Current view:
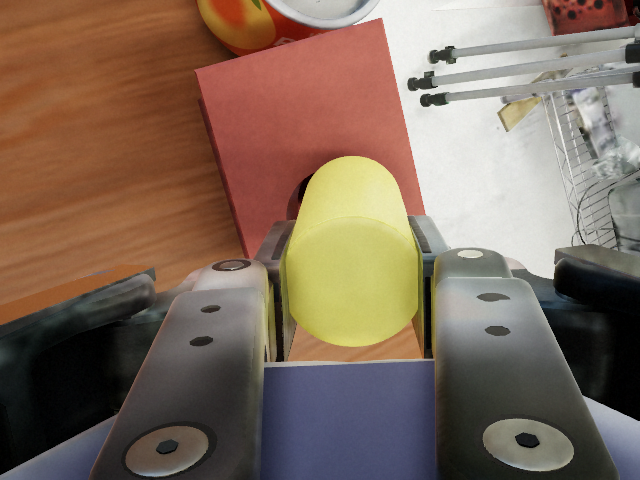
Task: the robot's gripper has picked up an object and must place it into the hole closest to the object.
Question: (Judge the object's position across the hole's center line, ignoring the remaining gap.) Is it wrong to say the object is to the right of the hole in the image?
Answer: No

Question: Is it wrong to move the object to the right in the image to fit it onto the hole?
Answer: Yes

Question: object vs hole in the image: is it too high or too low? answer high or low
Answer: high

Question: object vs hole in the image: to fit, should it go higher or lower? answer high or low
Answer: low

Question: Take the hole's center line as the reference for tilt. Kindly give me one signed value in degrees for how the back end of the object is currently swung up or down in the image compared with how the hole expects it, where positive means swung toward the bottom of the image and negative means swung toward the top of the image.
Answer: +8°
